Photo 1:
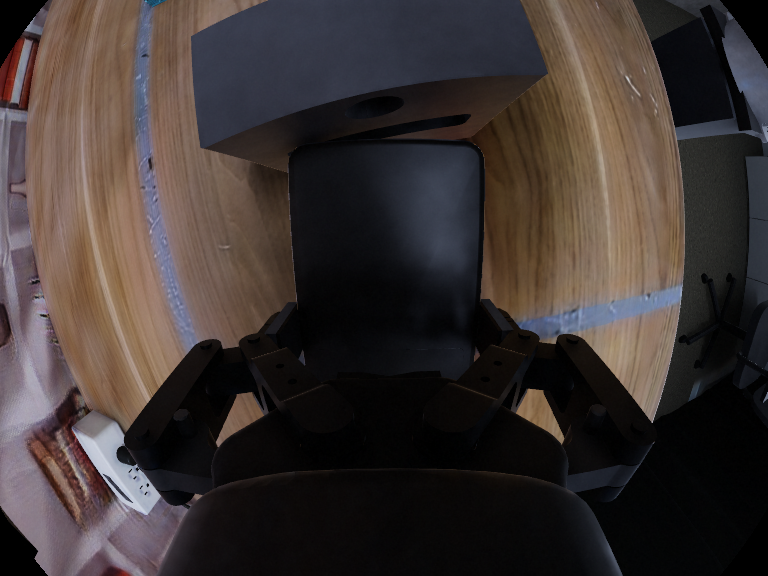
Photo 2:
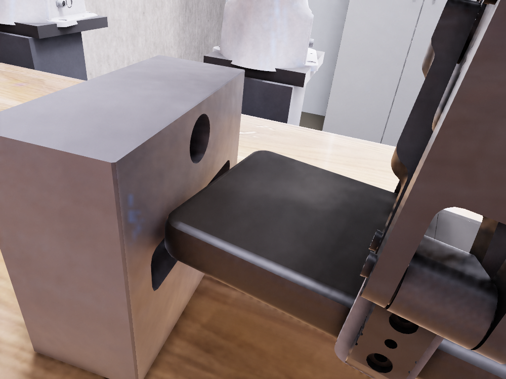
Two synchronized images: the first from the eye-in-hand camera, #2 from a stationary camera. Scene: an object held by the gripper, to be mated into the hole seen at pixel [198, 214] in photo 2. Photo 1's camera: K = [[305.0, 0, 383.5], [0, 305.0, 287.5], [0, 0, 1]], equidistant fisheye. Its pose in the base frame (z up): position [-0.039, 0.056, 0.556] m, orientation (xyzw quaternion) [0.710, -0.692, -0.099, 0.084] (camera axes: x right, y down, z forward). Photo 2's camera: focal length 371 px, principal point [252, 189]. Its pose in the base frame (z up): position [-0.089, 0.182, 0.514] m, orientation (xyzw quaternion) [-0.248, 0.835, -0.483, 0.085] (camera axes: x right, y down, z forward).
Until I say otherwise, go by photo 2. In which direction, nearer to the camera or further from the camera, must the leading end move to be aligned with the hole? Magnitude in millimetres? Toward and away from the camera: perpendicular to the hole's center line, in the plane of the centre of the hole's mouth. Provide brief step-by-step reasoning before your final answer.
Photo 2: leading end at [215, 189], hole at [198, 214]
Photo 1: leading end at [385, 140], hole at [379, 133]
Let g be the gap along the axis, d the offset away from photo 2's camera, and s the offset downward in photo 2
s ≈ -13.2 mm
In photo 2 it looks 4.7 mm out along the axis: 0.95 g + 0.31 d + 0.01 s = 4.7
In photo 1 it looks 2.2 mm across the axis (right is positive): 0.8 d - 0.59 s = 2.2
Solving: g = 7.4 mm, d = -7.0 mm
=> 7.0 mm further
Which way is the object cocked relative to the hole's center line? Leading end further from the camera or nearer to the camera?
Further
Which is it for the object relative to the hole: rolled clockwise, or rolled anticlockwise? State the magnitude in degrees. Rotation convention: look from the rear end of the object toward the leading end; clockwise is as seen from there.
1° clockwise
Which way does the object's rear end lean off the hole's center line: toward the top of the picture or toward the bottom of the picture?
Down
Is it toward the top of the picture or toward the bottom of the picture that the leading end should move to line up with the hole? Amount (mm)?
13.2 mm down
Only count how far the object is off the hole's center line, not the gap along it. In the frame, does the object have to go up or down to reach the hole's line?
It has to go down in the frame.
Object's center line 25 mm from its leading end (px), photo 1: [387, 197]
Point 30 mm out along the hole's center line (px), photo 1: [392, 193]
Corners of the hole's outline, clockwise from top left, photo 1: [284, 153], [473, 113], [463, 124], [297, 160]
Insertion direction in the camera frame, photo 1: [-0.21, -0.95, -0.25]
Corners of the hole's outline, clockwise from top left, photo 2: [230, 157], [228, 189], [152, 296], [150, 255]
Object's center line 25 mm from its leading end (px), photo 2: [263, 208]
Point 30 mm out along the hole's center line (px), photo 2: [258, 229]
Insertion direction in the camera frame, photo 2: [-0.96, -0.23, 0.19]
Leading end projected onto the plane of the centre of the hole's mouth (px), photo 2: [200, 186]
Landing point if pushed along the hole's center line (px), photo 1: [382, 125]
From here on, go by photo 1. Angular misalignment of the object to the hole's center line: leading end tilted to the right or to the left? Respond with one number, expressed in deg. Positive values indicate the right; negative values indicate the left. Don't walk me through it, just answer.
11
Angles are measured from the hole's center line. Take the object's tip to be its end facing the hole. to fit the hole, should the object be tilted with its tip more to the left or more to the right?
left
